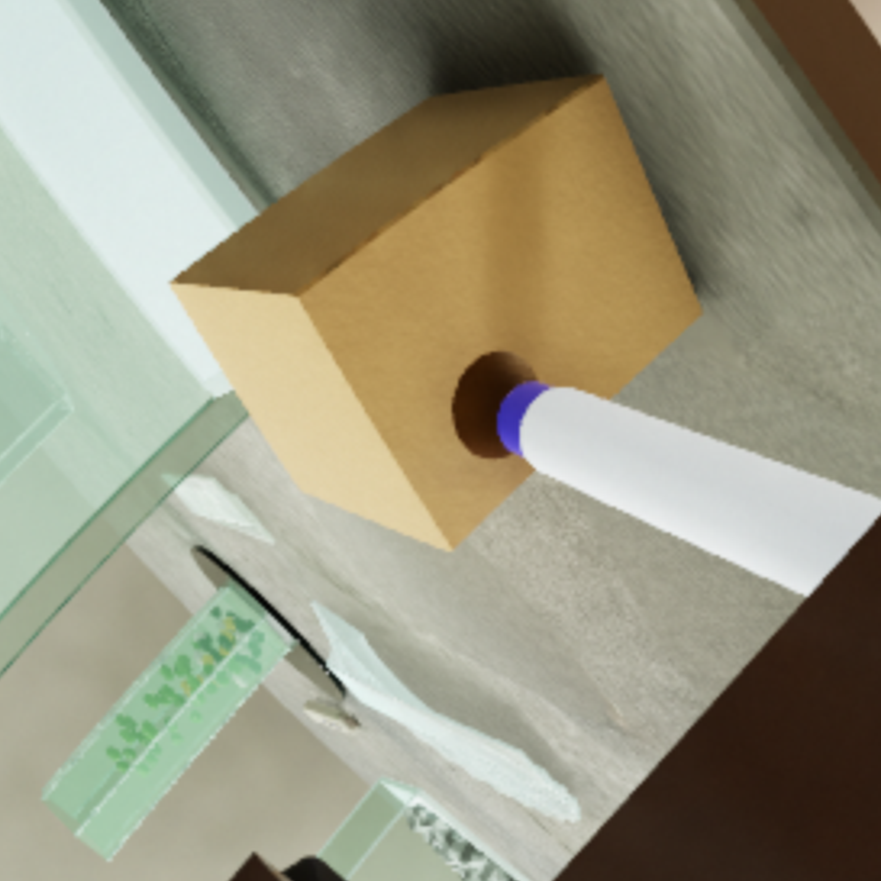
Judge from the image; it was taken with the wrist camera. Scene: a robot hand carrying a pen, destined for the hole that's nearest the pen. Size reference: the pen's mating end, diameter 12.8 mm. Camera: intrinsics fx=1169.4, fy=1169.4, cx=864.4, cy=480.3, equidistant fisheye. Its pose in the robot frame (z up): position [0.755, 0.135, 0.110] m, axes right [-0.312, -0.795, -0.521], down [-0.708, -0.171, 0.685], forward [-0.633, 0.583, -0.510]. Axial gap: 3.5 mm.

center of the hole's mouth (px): [497, 405]
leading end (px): [528, 417]
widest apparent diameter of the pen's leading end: 76 px
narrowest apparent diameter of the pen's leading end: 61 px
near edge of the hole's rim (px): [453, 395]
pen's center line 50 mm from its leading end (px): [750, 510]
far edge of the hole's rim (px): [539, 414]
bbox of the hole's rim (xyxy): [451, 350, 541, 459]
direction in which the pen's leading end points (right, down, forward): [-0.73, -0.25, 0.63]
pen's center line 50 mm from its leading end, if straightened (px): [779, 474]
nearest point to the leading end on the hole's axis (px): [511, 408]
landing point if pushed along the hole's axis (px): [514, 414]
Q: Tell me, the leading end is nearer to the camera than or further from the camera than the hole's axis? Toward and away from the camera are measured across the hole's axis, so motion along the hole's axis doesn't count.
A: further
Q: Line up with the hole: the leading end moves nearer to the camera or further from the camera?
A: nearer
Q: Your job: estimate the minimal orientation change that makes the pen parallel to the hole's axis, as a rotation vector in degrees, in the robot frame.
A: [7, 0, 0]
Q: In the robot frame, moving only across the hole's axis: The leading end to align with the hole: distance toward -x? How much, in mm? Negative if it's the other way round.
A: -3
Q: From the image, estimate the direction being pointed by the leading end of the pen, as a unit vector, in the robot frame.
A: [0.01, 0.99, -0.12]
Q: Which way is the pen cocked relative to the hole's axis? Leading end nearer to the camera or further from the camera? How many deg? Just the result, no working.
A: further, 3.8°
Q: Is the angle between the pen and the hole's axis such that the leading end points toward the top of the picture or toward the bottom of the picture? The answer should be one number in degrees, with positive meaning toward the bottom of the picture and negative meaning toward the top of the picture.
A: -5.5
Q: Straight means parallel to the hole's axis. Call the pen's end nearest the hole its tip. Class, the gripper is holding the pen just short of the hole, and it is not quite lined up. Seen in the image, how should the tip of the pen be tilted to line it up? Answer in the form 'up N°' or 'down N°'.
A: down 5.5°
